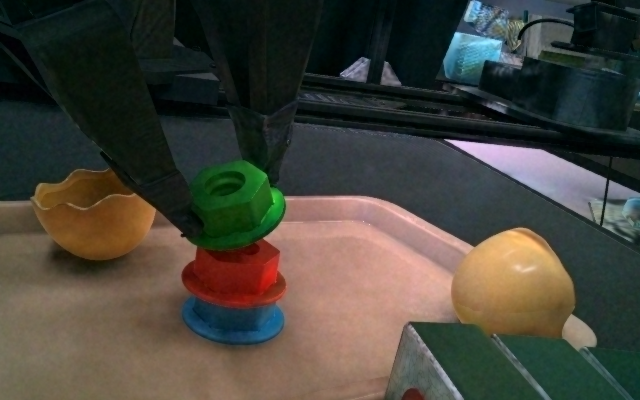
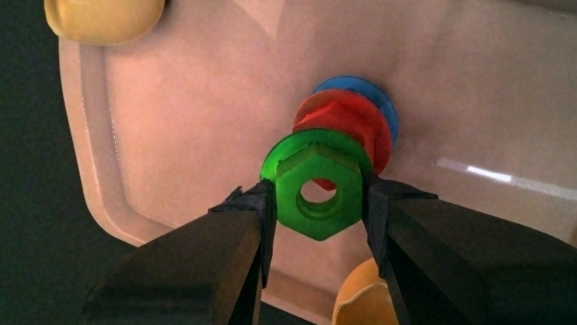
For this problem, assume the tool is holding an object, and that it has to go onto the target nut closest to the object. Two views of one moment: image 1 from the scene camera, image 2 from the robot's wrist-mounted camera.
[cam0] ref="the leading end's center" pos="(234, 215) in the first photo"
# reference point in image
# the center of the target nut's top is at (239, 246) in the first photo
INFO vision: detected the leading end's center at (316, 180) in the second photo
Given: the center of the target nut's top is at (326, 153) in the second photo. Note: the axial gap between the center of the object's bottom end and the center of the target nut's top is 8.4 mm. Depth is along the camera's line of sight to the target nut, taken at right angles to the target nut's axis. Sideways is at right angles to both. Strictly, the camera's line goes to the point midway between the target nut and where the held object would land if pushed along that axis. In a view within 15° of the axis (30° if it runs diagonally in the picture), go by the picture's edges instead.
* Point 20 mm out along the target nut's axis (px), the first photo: (248, 188)
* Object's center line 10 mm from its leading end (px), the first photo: (227, 191)
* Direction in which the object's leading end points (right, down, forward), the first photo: [0.14, 0.79, 0.60]
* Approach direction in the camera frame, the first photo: [-0.18, 0.93, 0.31]
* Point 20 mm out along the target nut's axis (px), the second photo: (300, 181)
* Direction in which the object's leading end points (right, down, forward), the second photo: [-0.01, -0.37, 0.93]
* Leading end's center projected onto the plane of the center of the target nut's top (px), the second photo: (327, 169)
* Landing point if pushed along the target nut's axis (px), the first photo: (230, 239)
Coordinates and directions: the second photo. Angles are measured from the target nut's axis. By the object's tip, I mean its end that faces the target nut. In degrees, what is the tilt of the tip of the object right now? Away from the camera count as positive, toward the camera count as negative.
+20°
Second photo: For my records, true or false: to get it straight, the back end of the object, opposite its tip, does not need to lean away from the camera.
False
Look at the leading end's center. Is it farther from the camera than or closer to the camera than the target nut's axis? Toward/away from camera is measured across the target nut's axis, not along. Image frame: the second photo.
Farther
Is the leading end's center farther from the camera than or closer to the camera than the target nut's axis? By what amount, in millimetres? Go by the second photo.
4.1 mm farther
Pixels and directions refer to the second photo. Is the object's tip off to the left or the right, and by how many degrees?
The left, 18°
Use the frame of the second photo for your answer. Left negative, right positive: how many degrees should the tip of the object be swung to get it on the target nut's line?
18°
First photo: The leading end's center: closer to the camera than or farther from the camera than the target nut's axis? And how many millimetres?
4.4 mm farther
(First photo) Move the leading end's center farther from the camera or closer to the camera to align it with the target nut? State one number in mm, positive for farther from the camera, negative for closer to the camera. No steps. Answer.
-4.4
